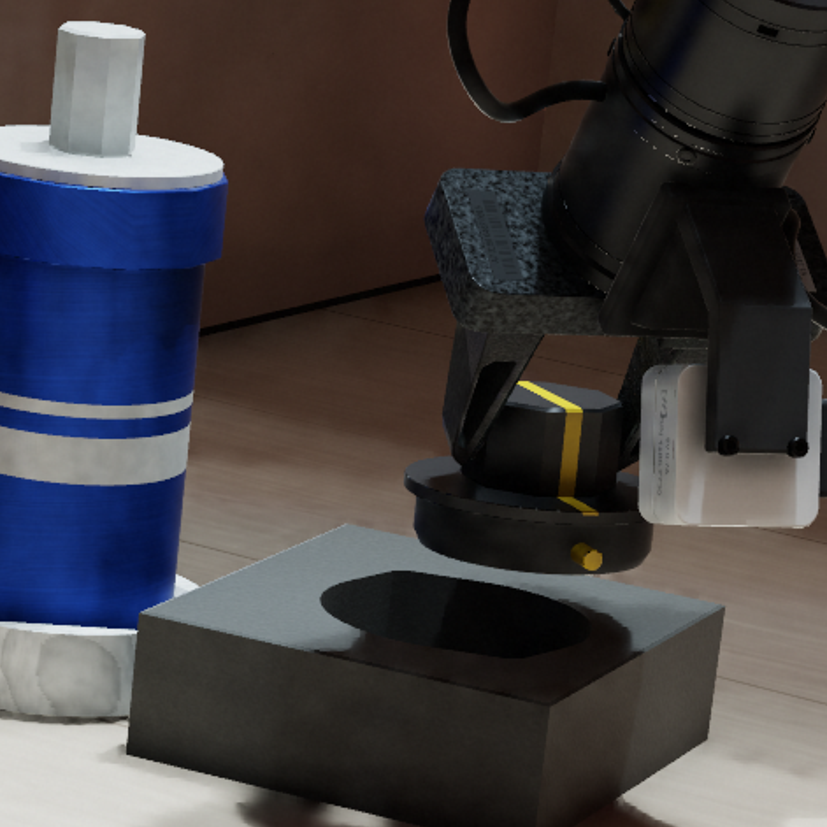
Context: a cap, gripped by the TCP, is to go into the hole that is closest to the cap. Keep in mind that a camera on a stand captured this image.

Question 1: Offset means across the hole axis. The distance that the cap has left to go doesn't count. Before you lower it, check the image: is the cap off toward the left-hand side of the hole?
No

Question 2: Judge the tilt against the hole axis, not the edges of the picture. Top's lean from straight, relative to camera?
2° away from the camera.

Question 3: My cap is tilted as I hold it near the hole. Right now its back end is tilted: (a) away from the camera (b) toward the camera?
a

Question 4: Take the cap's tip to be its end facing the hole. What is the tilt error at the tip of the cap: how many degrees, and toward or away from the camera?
2° toward the camera
